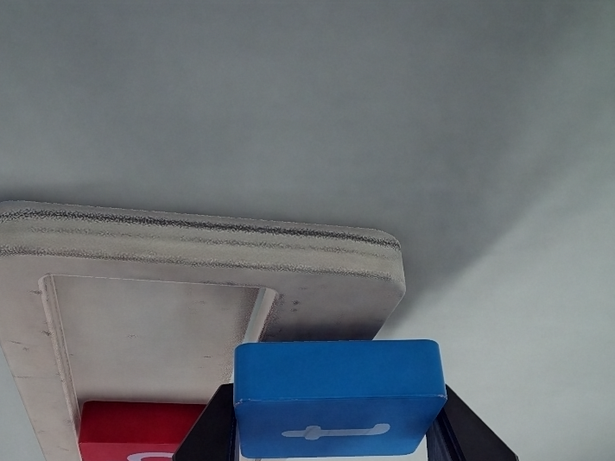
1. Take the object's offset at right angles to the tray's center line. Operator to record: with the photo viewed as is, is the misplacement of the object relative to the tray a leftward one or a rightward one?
Rightward

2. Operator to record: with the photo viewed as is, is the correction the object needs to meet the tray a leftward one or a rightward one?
Leftward

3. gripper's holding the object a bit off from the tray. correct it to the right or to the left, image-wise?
to the left

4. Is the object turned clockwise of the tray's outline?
No.

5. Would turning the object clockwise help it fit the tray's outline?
Yes.

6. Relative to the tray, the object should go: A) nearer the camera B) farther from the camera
B
